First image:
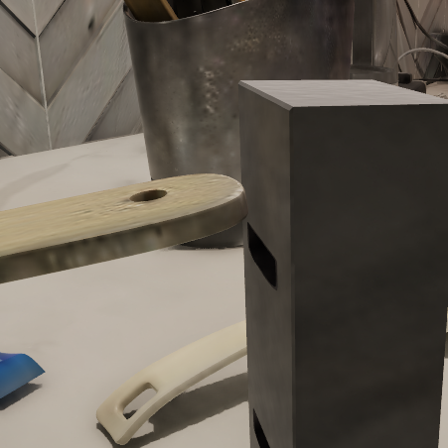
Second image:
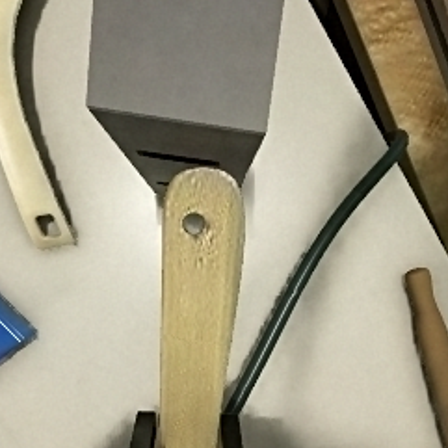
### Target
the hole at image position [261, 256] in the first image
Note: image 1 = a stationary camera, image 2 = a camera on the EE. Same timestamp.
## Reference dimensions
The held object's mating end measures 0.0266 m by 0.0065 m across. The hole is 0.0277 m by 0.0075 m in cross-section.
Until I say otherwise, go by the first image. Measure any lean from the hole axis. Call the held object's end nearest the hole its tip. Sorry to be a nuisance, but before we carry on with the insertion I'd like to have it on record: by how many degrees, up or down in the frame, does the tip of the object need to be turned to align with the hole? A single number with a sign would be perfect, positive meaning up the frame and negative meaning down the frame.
-9°

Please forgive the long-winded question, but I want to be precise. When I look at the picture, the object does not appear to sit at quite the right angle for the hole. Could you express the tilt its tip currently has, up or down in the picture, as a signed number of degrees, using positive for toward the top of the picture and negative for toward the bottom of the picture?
+9°

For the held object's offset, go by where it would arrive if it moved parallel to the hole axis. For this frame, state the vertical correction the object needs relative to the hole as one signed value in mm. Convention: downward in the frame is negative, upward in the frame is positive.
-13.9 mm

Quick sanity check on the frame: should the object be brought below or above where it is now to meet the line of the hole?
Below

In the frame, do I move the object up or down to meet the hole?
down

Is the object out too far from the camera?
No

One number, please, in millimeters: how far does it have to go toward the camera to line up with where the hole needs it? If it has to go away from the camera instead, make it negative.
-16.2 mm
